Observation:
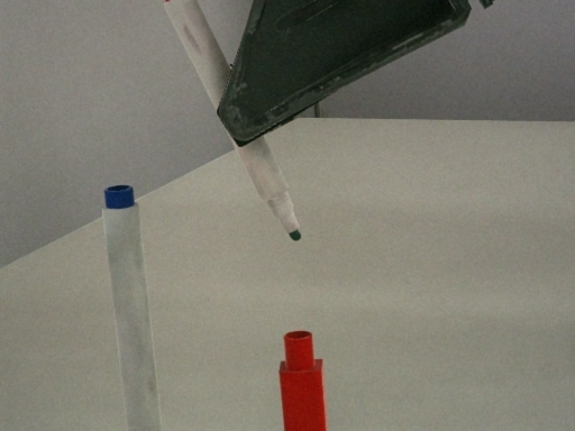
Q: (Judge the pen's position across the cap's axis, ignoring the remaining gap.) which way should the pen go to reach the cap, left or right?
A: left
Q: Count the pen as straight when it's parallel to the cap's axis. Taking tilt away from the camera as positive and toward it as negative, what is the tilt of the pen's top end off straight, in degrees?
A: +5°
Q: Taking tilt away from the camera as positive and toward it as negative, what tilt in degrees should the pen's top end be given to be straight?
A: -5°
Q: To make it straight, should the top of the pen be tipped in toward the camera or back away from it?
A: It should be tipped 5 degrees in toward the camera.
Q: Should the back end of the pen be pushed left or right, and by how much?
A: Right, 21°
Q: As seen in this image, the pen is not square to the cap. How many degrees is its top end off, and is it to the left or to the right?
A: 21 degrees, to the left
